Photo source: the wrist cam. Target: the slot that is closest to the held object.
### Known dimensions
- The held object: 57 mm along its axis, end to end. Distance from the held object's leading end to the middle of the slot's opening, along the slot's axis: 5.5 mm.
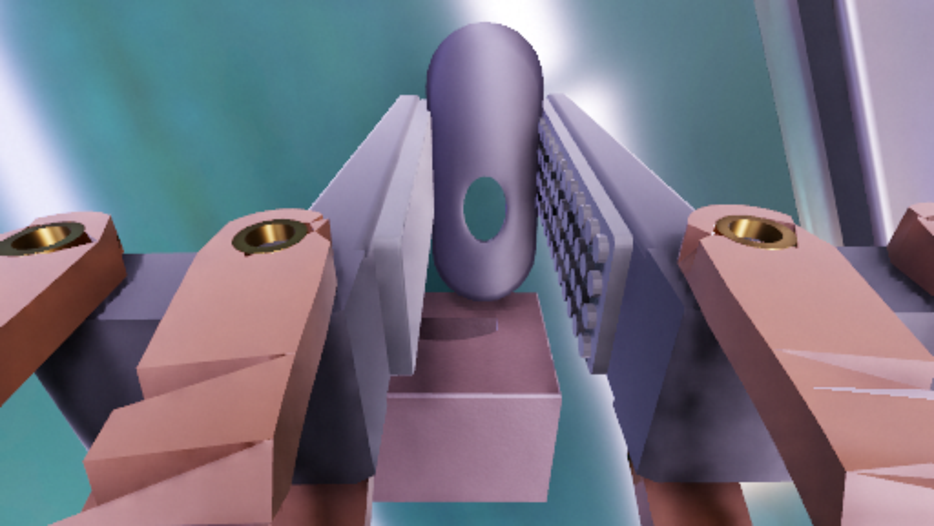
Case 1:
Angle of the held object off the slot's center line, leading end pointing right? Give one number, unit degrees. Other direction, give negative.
1
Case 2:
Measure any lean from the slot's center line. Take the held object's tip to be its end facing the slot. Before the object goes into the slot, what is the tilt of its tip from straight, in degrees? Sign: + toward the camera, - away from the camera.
+11°
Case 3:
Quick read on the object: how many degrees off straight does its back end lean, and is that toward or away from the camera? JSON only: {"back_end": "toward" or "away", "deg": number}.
{"back_end": "away", "deg": 11}
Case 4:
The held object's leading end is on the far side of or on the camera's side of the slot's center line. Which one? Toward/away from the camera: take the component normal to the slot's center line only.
Far side
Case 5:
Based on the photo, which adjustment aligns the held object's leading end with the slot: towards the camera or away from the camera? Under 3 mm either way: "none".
Towards
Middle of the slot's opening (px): (443, 328)
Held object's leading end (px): (484, 297)
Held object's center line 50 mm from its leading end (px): (484, 62)
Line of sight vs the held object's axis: 66°
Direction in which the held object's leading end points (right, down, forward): [0.01, 0.94, 0.34]
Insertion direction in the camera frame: [-0.01, 0.86, 0.50]
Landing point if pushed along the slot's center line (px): (483, 317)
